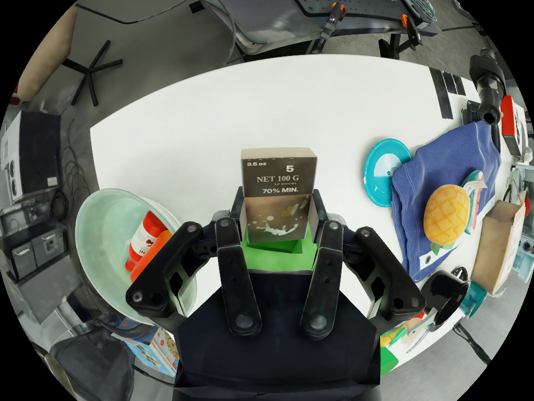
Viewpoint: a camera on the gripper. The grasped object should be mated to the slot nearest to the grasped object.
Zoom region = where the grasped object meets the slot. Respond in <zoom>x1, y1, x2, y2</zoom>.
<zoom>200, 150, 350, 300</zoom>
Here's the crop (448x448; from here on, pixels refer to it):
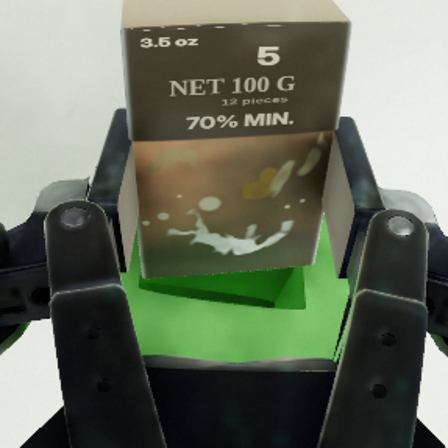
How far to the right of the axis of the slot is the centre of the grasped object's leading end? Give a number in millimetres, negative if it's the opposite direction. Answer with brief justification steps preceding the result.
Leading end at (225, 248), slot at (224, 270)
Gap along the axis ≈ 8.9 mm
Pushed straight in, it lands at (218, 265)
Its miss has a component of 7.8 px to the left
Scale that way ≈ 3.29 px/mm
Offset = 7.8 / 3.29 = 2.4 mm
So: -2.4
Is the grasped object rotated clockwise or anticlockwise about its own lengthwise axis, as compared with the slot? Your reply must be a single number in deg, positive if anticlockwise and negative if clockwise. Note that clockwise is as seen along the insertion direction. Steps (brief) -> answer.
Across its leading end, its midline runs from (141, 254) to (306, 242)
Matched to the slot, that would run from (141, 246) to (308, 249)
So it's rolled about 8° anticlockwise
So: 8
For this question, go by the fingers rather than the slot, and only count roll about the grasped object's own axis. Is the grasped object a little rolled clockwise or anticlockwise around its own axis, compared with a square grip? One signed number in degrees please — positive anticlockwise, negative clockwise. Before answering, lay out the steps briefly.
Across its leading end, its midline runs from (141, 254) to (306, 242)
Square in the fingers, that would run from (141, 246) to (308, 250)
So it's rolled about 8° anticlockwise
So: 8
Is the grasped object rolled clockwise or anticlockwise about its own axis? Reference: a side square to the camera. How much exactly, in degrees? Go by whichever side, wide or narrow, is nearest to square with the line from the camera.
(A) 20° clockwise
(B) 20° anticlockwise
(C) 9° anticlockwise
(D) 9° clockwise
C
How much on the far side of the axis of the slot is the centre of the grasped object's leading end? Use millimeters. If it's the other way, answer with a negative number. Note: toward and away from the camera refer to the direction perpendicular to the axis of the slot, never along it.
1.1
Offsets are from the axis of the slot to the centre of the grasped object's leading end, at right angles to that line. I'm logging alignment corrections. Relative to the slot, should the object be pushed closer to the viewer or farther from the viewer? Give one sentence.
It should be pushed closer to the viewer.
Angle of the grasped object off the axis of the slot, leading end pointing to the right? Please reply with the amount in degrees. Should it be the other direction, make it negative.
13
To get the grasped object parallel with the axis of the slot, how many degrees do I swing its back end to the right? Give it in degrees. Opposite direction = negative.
13
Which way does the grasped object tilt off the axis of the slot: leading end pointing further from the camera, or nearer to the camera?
nearer
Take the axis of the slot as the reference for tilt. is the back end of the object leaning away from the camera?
yes
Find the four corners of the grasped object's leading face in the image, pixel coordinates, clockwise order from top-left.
(140, 230), (298, 219), (314, 266), (142, 280)
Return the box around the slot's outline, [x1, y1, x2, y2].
[137, 228, 306, 312]
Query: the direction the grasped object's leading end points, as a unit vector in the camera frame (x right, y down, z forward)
[0.00, 0.82, 0.58]
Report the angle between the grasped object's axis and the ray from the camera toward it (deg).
45°
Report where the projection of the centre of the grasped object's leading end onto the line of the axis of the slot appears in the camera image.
(231, 254)
